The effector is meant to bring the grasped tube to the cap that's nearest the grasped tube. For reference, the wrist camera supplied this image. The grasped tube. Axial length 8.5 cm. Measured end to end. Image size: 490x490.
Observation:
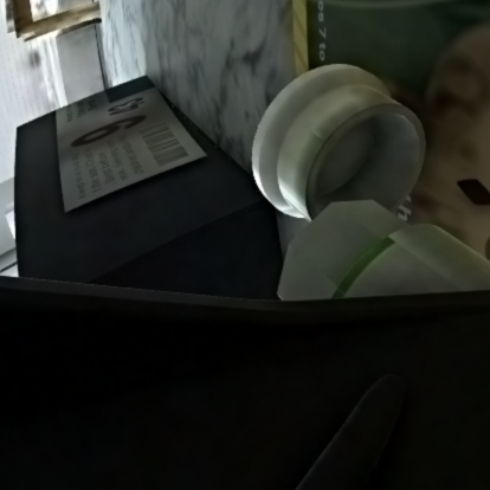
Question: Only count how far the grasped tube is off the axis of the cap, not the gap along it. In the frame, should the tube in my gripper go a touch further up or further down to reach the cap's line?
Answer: up
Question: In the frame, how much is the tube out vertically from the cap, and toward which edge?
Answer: 15.9 mm, toward the bottom edge
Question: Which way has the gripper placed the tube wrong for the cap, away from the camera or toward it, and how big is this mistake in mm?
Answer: Toward the camera, 5.6 mm.
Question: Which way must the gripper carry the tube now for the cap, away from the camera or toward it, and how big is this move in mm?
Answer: Away from the camera, 5.6 mm.
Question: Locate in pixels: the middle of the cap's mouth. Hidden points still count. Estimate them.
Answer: (369, 173)
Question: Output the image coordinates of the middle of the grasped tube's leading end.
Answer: (334, 259)
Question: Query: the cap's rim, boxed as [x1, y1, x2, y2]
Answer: [314, 113, 419, 230]
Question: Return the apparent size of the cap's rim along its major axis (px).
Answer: 132
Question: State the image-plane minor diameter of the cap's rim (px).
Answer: 87
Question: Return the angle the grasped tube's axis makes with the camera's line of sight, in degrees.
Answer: 53
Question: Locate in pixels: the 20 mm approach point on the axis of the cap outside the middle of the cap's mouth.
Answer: (440, 225)
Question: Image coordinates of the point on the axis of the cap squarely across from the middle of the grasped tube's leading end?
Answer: (407, 200)
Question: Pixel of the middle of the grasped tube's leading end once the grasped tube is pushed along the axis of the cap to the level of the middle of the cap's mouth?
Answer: (300, 227)
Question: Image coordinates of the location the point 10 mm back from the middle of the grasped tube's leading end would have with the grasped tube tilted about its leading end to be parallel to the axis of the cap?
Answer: (370, 292)
